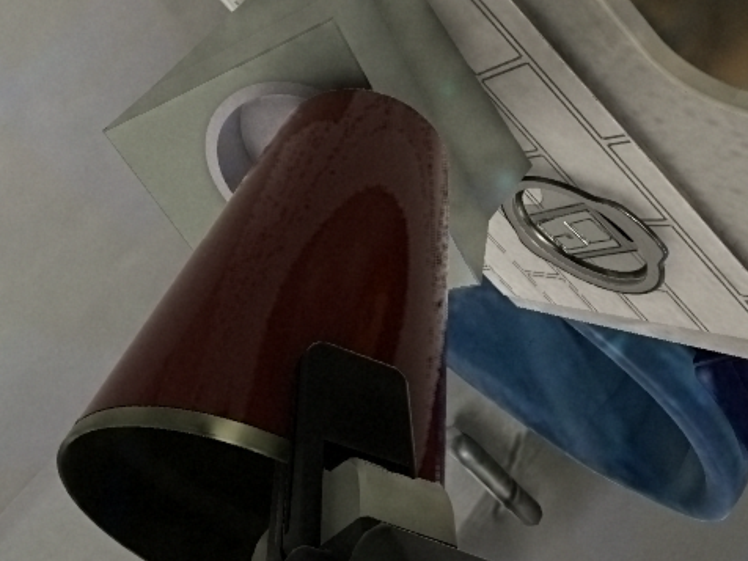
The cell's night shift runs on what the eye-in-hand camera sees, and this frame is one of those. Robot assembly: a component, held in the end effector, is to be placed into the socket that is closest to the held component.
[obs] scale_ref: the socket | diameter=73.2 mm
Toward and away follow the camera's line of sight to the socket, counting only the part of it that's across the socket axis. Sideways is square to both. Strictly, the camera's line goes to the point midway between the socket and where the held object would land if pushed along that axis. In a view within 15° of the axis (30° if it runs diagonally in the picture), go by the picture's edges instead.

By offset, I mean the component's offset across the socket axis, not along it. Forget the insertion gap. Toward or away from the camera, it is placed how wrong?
Too much toward the camera

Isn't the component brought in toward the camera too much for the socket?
Yes

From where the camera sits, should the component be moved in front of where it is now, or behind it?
behind

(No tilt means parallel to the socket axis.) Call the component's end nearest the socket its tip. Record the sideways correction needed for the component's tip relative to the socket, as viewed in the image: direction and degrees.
Right, 4°

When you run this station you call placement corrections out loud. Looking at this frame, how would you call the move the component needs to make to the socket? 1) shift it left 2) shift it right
1

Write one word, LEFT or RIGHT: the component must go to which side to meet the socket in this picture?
LEFT
